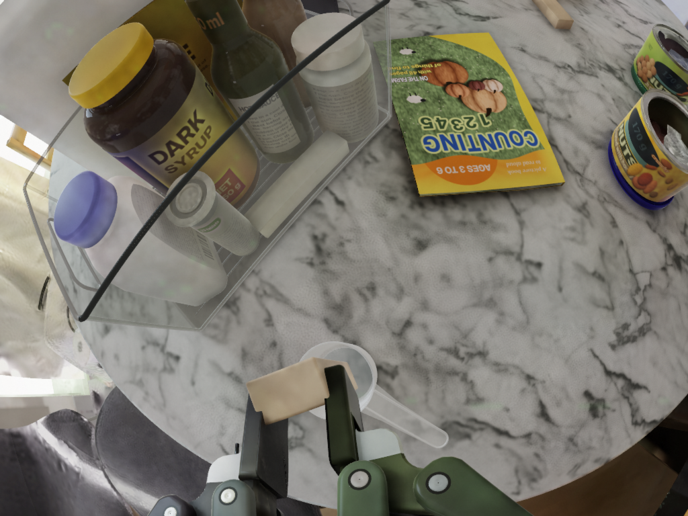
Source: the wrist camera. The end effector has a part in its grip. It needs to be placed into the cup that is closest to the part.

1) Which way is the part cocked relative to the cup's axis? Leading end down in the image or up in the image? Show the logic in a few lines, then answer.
Leading end at (331, 383)
50 mm back along its center line: (307, 388)
If it were straight, that would be at (307, 397)
The difference has a component of 8.5 px up in the image
At about 2.53 px/mm, that's 8.5 / 2.53 = 3.4 mm
Its rear end leans asin(3.4 / 50) = 4° that way, so its leading end points down in the image
Final answer: Down

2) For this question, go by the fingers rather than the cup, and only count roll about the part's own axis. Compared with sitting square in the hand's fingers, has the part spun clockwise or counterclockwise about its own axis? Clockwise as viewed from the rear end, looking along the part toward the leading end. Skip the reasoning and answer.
Counterclockwise

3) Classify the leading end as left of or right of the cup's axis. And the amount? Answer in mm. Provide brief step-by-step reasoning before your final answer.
Leading end at (331, 383), cup at (333, 381)
Gap along the axis ≈ 18.0 mm
Pushed straight in, it lands at (336, 380)
Its miss has a component of 3.0 px right
Scale that way ≈ 1.72 px/mm
Offset = 3.0 / 1.72 = 1.7 mm
Final answer: 1.7 mm right

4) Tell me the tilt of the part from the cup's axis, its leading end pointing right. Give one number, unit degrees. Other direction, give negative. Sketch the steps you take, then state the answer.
Leading end at (331, 383)
50 mm back along its center line: (307, 388)
If it were straight, that would be at (307, 397)
The difference has a component of 0.3 px left
At about 2.54 px/mm, that's 0.3 / 2.54 = 0.1 mm
Its rear end leans asin(0.1 / 50) = 0° that way
Final answer: 0

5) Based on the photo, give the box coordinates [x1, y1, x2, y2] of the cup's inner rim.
[296, 343, 372, 418]

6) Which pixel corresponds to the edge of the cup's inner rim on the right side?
(373, 381)

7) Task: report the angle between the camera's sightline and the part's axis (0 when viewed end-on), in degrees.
11

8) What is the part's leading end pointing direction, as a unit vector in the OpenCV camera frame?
[0.15, 0.32, 0.94]

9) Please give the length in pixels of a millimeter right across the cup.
1.7

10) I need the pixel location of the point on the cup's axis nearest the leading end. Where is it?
(327, 385)
